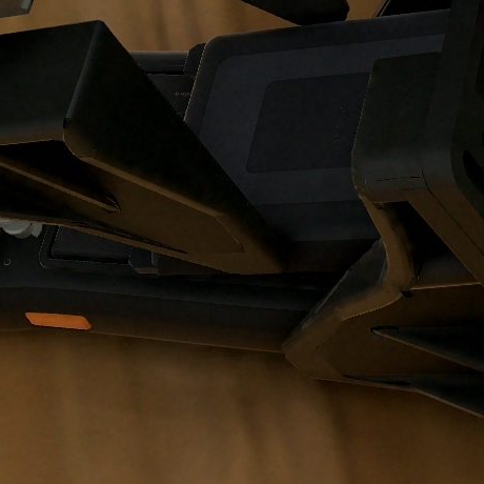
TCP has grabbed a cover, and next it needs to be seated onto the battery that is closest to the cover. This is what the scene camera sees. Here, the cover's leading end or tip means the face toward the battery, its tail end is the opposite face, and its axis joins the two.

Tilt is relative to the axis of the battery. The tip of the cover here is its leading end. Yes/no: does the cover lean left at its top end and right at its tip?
yes
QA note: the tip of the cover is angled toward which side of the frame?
Right
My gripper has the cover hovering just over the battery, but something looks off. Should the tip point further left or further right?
Further left.
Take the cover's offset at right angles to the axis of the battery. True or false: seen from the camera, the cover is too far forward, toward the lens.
True
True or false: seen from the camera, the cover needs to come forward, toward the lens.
False
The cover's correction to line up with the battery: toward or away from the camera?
Away
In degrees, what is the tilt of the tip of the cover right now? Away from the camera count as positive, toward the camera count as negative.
-5°
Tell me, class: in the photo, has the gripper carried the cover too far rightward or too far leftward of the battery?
It has carried it too far rightward.
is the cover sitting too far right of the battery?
yes
